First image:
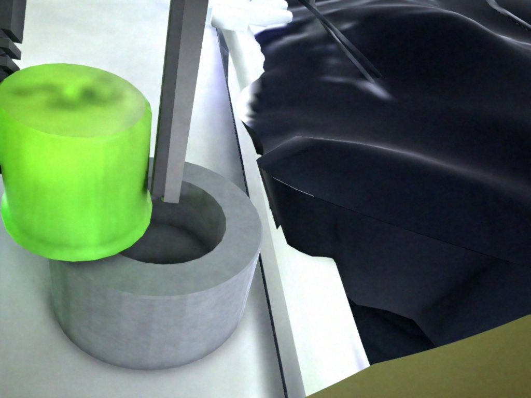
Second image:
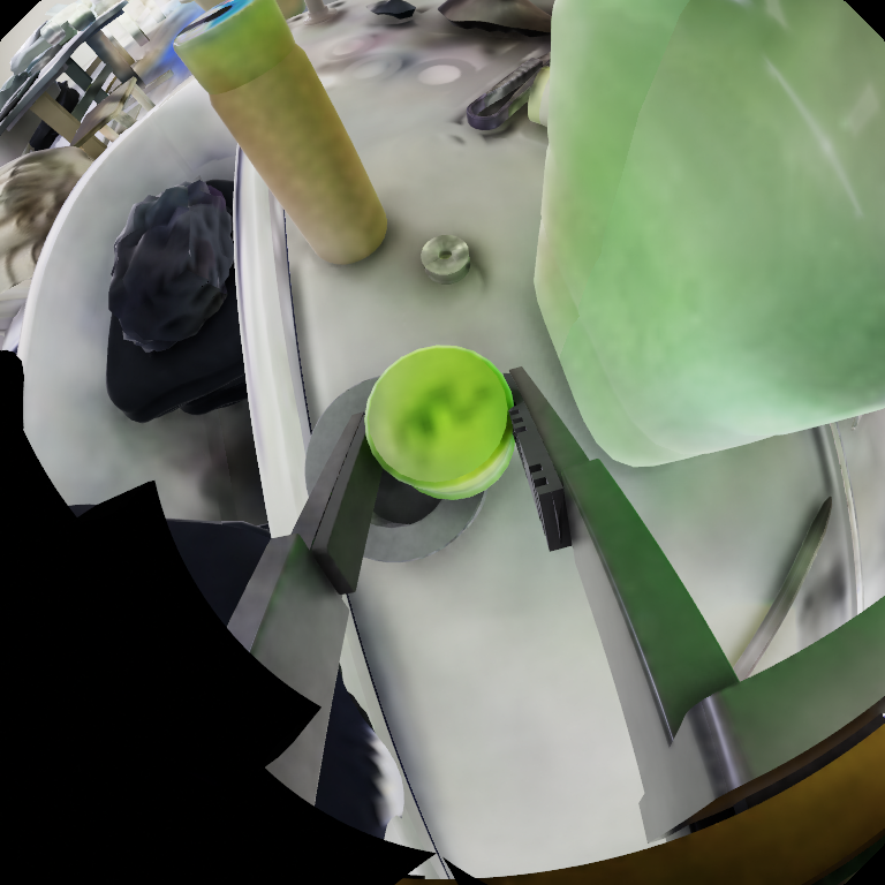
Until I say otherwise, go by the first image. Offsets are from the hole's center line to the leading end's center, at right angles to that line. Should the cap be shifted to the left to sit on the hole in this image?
No
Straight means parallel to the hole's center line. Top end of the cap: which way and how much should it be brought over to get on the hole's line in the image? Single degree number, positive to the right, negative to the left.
-2°
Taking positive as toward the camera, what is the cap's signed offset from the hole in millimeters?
+2.2 mm
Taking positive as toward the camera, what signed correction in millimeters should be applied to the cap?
-2.2 mm
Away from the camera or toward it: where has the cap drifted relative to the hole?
Toward it
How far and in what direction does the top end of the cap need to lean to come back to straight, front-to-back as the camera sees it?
4° away from the camera
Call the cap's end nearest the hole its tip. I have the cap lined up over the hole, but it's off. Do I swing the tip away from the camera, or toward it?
Toward the camera.
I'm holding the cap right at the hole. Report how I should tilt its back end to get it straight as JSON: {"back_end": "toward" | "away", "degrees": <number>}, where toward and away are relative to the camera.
{"back_end": "away", "degrees": 4}
